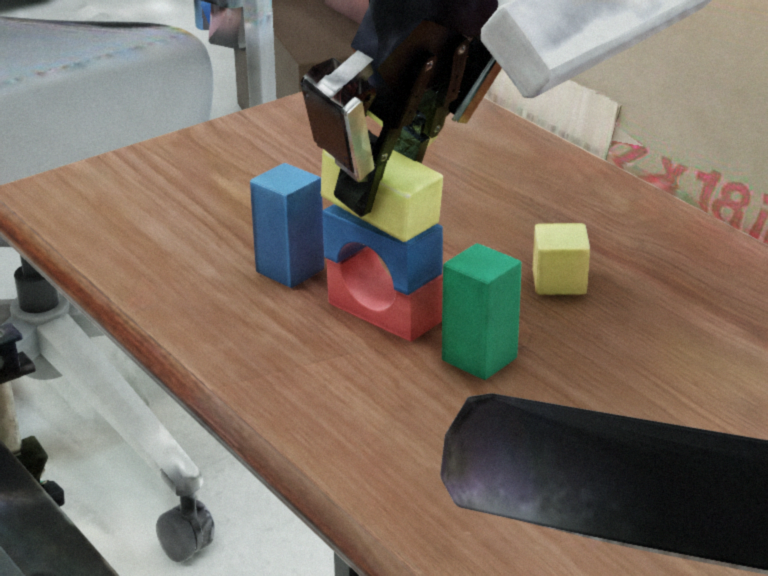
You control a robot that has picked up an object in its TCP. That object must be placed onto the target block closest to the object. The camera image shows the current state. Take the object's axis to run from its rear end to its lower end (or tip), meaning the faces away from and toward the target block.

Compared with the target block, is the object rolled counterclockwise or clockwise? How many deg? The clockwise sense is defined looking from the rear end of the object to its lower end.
0°

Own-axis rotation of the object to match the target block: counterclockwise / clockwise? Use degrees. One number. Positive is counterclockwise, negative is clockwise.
0
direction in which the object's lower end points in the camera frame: [-0.06, 0.81, 0.59]

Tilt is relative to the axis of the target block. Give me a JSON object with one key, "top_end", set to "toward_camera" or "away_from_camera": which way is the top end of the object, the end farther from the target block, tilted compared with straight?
{"top_end": "toward_camera"}

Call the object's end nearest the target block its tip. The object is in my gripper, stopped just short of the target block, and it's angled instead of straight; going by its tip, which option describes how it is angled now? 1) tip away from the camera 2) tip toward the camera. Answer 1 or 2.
1

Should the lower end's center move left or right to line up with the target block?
right
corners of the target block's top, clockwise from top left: (320, 209), (358, 189), (444, 225), (407, 247)
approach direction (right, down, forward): [0.01, 0.85, 0.53]
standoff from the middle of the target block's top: 4 mm
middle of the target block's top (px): (382, 217)
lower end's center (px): (379, 209)
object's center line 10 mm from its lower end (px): (380, 193)

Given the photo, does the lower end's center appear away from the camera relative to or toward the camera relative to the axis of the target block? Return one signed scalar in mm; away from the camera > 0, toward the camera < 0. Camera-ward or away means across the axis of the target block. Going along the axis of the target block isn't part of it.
1
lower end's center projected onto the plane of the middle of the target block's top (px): (379, 216)
